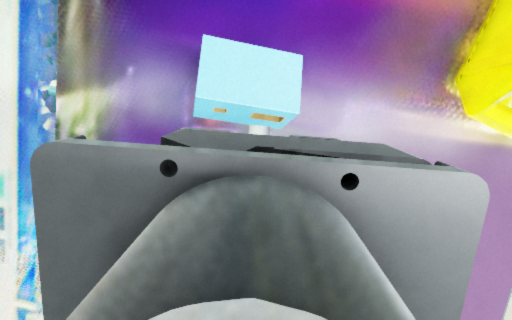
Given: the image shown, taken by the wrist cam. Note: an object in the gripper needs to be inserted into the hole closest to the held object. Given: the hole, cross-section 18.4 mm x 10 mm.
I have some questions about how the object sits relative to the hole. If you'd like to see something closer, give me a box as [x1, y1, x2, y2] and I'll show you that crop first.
[210, 70, 310, 170]
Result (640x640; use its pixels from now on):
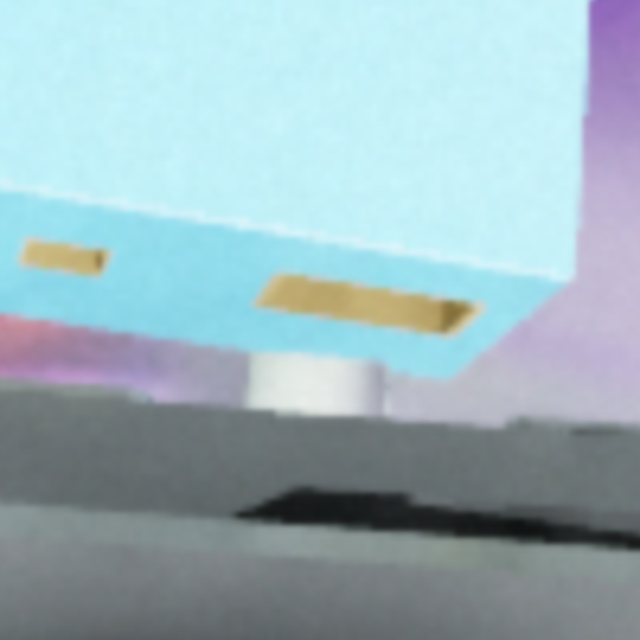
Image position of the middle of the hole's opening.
[368, 305]
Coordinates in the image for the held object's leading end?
[319, 365]
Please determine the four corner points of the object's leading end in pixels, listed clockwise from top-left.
[249, 350], [391, 362], [386, 380], [248, 368]
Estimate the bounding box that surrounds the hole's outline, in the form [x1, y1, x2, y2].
[262, 274, 478, 334]
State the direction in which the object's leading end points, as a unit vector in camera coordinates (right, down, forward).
[0.07, -0.96, 0.27]
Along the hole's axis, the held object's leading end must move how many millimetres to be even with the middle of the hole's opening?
6.9 mm
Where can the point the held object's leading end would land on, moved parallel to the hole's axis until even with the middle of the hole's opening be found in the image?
[324, 294]
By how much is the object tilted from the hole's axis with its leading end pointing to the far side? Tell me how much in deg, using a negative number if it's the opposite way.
+5.2
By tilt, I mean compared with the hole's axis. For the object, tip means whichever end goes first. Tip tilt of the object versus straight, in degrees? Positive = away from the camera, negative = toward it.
+5.2°
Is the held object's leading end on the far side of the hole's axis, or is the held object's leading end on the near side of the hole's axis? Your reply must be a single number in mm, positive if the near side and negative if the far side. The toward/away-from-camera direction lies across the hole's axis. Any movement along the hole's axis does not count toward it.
+2.3
